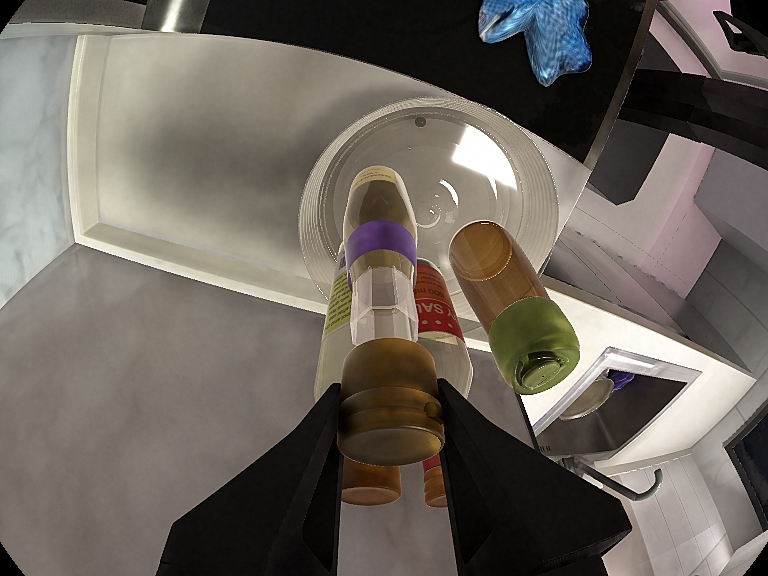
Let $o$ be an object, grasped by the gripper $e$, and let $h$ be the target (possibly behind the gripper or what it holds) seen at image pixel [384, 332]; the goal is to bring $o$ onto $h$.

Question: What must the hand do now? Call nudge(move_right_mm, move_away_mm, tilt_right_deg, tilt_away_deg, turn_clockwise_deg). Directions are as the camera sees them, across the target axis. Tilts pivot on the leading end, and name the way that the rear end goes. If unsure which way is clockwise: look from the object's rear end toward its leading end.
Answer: nudge(-0.9, -4.3, 1, -4, 0)
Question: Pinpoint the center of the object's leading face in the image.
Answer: (388, 367)
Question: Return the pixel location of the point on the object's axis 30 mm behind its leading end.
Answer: (390, 440)
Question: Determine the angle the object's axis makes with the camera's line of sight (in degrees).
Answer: 52°
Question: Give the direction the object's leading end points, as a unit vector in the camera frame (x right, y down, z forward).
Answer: [-0.01, -0.61, 0.79]
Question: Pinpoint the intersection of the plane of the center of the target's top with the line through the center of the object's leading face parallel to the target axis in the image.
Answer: (387, 340)
